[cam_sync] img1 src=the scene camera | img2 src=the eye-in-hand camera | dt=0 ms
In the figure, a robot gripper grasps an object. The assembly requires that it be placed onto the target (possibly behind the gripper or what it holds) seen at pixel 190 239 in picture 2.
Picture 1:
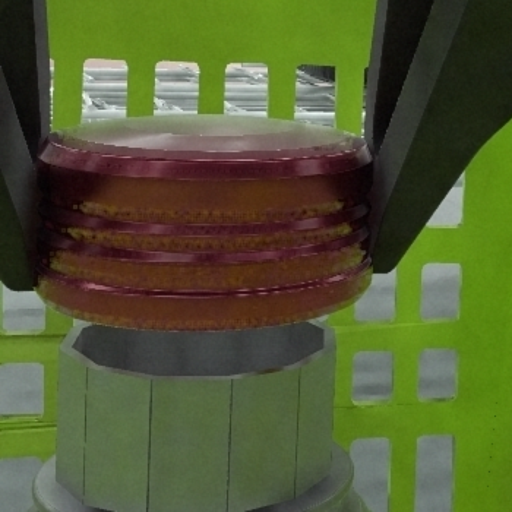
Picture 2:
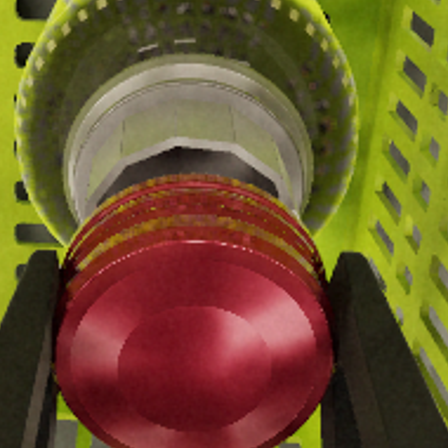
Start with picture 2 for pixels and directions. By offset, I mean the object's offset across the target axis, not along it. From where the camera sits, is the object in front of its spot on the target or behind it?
behind
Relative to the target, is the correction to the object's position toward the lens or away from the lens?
Toward the lens
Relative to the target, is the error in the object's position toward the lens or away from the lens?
Away from the lens
